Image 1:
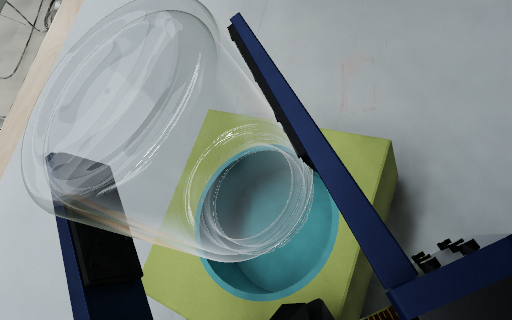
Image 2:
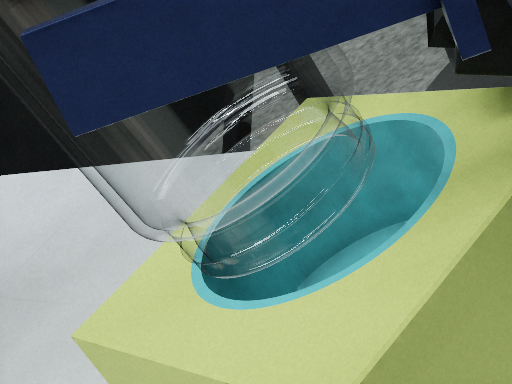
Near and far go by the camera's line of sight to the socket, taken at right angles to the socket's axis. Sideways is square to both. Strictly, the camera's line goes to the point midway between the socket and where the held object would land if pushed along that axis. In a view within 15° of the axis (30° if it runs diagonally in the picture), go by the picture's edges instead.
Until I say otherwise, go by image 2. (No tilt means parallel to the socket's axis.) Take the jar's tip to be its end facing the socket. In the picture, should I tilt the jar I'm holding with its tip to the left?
Yes
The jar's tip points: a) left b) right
b
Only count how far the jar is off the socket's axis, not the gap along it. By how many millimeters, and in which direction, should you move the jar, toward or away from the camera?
6.8 mm toward the camera
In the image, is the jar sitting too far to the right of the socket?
No
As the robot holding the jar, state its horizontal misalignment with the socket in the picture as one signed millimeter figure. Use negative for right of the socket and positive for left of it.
+7.4 mm
